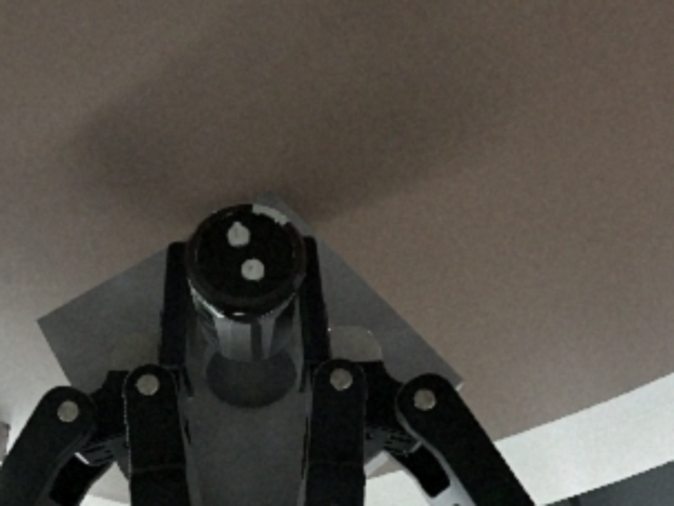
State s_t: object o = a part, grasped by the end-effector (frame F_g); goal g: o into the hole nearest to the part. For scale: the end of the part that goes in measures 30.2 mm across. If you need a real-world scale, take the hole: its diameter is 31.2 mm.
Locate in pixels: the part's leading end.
[247, 316]
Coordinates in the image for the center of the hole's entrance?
[250, 364]
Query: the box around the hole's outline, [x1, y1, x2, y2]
[202, 322, 298, 408]
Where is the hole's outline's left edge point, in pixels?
[202, 365]
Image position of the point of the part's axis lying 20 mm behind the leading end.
[247, 291]
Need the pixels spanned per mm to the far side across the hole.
2.8
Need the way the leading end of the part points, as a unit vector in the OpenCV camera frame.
[-0.01, 0.44, 0.90]
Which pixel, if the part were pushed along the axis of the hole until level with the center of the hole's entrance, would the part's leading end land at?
[248, 334]
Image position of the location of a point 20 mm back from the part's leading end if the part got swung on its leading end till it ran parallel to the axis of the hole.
[246, 280]
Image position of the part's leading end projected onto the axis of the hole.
[249, 347]
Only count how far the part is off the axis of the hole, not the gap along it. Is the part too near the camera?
No
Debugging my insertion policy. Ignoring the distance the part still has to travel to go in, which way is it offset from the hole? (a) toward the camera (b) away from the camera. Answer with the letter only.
b
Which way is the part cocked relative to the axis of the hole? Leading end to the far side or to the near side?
far side
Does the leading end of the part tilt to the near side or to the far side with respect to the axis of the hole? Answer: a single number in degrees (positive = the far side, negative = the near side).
11
